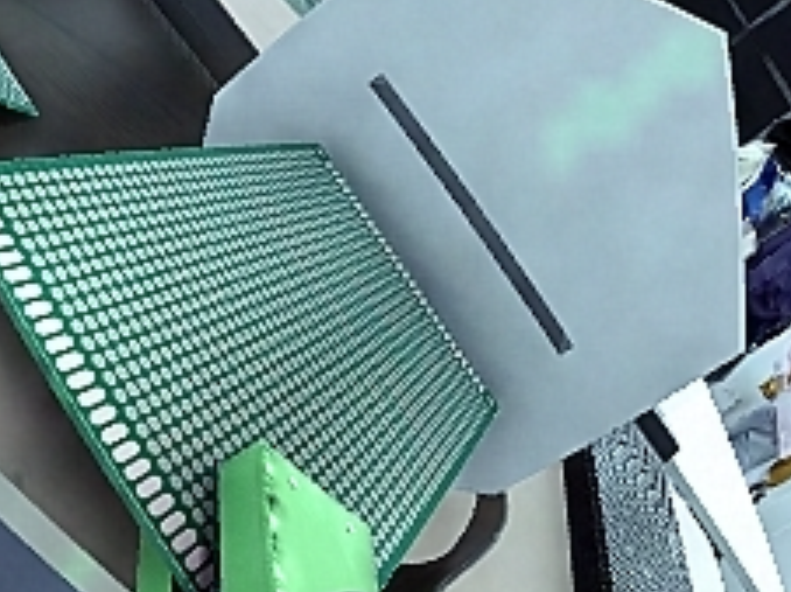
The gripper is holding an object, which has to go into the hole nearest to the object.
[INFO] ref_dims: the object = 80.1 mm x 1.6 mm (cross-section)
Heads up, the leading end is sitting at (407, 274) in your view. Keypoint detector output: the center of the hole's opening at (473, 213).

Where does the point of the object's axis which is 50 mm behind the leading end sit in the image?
(329, 318)

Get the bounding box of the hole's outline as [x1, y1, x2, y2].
[368, 72, 574, 356]

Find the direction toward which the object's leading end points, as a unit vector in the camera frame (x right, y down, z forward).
[0.46, -0.17, 0.87]

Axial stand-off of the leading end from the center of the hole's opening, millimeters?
Hard to tell from nearly end-on: probably 0 to 20 mm. A look from the side would settle it.

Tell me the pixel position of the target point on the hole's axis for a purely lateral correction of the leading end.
(469, 217)

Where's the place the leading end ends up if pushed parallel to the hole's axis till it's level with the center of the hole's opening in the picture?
(413, 269)

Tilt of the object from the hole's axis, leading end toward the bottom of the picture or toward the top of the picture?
Down

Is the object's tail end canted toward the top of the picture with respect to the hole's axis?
Yes

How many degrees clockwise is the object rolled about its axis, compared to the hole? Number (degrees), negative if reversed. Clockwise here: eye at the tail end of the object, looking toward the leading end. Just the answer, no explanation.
-1

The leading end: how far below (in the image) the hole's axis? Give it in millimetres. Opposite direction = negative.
15

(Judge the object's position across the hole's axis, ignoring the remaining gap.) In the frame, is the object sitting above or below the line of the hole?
Below
